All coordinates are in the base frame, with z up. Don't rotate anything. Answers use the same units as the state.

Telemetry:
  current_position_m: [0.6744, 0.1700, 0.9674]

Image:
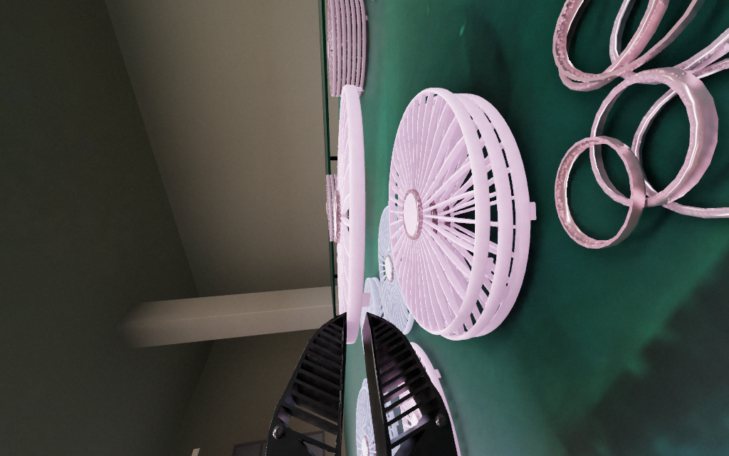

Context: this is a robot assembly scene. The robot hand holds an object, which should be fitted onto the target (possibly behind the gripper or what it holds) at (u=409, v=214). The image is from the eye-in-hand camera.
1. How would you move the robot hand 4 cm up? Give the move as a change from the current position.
[0.0000, 0.0000, 0.0400]
